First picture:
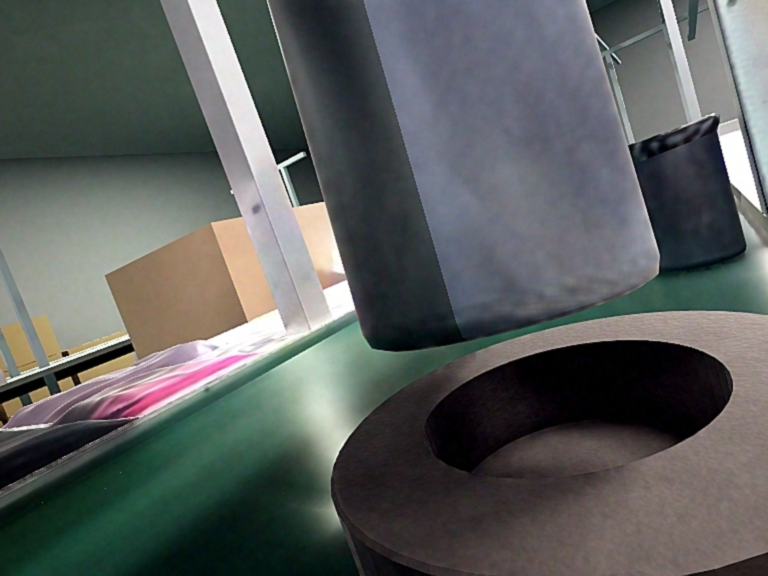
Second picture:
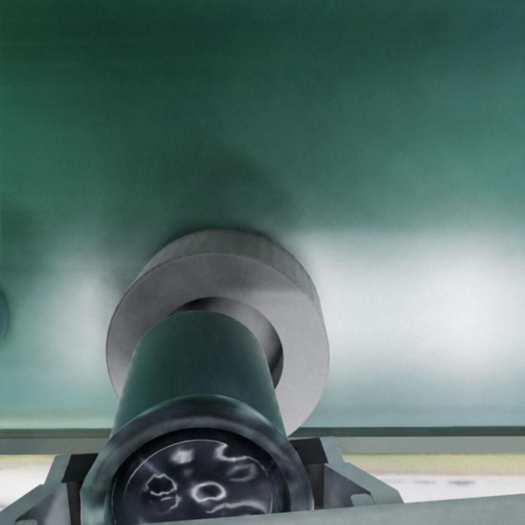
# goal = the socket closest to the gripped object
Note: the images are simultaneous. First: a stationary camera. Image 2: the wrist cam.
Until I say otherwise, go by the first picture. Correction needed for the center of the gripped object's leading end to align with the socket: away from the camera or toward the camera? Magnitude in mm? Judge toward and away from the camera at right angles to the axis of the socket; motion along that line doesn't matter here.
away, 4.0 mm
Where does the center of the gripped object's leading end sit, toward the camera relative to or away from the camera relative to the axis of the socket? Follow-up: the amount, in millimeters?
toward, 4.0 mm
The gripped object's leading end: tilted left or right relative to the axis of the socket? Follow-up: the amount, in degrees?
left, 1 degree
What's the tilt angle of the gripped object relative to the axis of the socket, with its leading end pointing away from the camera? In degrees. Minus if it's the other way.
-7
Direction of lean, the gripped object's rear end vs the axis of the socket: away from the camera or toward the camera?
away
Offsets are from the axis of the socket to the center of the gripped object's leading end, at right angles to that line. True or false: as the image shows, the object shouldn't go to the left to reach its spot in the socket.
True
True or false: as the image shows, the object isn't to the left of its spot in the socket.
False
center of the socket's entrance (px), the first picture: x=559, y=394
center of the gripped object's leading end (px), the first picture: x=505, y=313
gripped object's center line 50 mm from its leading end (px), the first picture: x=439, y=84
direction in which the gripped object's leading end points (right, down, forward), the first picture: [0.28, 0.96, -0.01]
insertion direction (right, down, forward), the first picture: [0.32, 0.94, 0.10]
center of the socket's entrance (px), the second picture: x=217, y=359
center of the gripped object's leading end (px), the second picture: x=199, y=372
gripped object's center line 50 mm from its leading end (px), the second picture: x=199, y=430
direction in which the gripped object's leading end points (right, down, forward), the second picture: [-0.10, -0.25, 0.96]
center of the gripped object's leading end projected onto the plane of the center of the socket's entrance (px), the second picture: x=204, y=351
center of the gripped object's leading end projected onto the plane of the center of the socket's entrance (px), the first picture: x=535, y=408
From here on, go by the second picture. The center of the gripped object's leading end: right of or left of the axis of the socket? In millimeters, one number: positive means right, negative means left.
-6.6
